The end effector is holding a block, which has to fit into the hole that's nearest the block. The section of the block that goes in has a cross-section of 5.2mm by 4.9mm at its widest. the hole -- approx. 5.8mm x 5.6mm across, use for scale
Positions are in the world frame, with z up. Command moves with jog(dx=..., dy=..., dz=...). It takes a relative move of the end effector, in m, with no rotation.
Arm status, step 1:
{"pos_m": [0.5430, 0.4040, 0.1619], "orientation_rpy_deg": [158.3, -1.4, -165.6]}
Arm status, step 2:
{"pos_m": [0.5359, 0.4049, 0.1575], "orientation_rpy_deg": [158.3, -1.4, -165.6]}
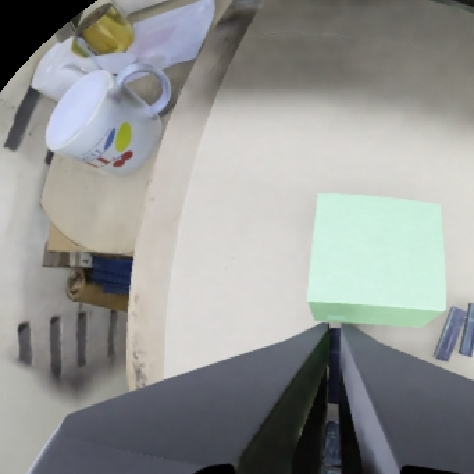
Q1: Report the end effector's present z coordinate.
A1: 0.1575 m
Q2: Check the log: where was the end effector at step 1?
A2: [0.5430, 0.4040, 0.1619]
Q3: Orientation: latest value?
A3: [158.3, -1.4, -165.6]
